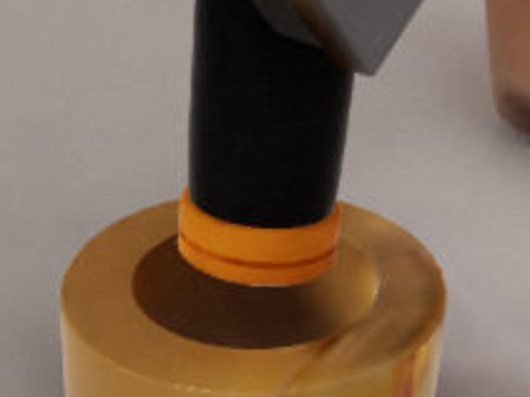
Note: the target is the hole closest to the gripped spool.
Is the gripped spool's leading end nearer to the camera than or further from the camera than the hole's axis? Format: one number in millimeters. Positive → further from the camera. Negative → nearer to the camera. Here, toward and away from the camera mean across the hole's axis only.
-0.2
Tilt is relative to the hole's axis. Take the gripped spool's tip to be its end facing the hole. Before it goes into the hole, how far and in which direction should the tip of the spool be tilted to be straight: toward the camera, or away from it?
4° away from the camera
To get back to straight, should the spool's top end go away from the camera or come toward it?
Toward
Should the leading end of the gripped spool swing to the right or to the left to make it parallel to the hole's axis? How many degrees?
3° right
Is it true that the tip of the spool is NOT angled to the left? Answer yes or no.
no
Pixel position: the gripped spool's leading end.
(256, 252)
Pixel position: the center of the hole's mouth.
(254, 280)
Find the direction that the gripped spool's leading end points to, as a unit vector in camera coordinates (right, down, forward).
[-0.09, 0.83, 0.55]
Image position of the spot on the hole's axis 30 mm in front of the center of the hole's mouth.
(261, 18)
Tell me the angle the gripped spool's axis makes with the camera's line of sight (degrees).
65
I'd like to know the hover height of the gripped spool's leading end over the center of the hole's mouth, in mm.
3.8
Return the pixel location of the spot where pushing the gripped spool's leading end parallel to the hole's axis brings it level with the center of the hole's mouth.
(256, 281)
